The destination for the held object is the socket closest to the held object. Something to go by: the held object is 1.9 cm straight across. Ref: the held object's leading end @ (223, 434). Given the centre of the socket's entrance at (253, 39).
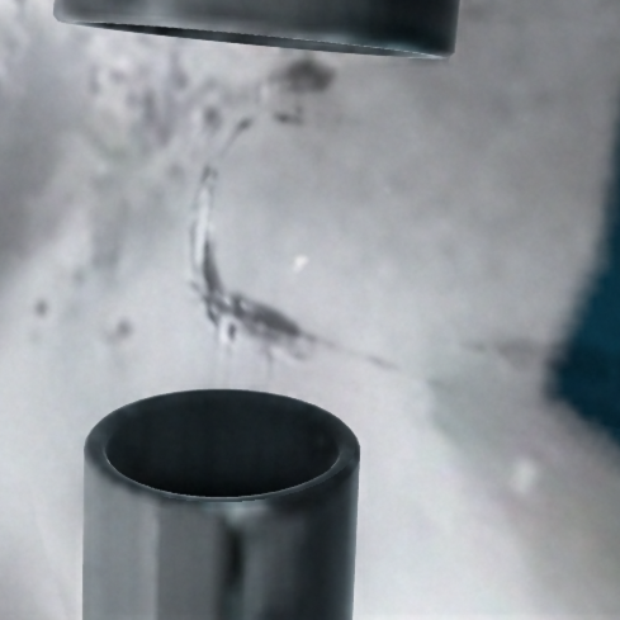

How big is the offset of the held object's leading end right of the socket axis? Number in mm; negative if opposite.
+0.6
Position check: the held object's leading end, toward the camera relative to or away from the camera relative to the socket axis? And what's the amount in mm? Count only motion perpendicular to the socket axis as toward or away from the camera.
Hard to tell from this view: somewhere between 12.0 mm toward and 2.0 mm away. I'd look again from closer, or from another side.
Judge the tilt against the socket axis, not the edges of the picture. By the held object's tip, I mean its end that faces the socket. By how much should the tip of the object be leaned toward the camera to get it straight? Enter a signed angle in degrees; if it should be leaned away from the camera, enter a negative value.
-6°
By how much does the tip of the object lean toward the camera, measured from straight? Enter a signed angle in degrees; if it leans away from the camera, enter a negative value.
6°
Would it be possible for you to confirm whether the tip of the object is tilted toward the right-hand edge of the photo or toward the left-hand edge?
It is tilted toward the left-hand edge.
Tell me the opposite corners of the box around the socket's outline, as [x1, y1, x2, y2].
[80, 21, 427, 56]
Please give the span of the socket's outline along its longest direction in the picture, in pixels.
348 px
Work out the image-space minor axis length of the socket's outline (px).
10 px
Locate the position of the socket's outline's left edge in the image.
(79, 22)
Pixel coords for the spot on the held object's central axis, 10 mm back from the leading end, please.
(219, 570)
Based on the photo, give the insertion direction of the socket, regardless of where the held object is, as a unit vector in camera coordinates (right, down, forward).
[0.10, -0.99, -0.05]
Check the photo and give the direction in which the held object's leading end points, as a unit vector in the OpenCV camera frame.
[0.03, -0.99, -0.15]
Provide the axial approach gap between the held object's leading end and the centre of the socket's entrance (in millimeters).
27.4 mm
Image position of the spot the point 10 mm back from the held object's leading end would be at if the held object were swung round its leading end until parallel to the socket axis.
(209, 575)
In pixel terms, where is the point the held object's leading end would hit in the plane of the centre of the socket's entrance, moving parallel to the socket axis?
(261, 39)
